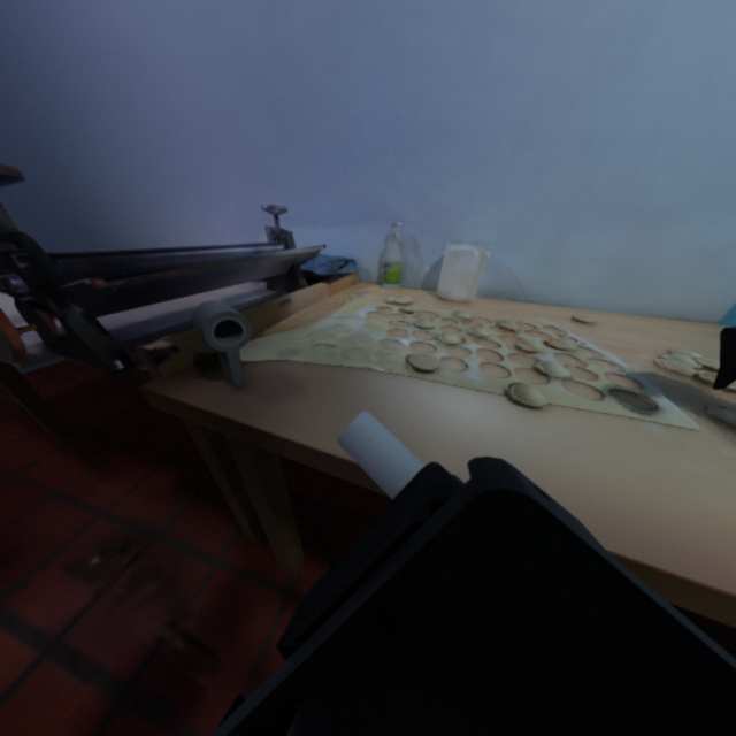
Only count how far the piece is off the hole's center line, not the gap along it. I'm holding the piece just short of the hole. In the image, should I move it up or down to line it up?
down
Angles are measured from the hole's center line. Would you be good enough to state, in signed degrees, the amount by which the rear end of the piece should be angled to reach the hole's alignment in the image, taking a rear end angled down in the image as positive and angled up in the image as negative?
-21°
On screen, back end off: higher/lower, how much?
Lower, 21°
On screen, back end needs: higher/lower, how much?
Higher, 21°
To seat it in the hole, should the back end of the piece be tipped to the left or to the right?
left
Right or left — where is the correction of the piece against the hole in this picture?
Left
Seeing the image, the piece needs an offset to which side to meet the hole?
The left
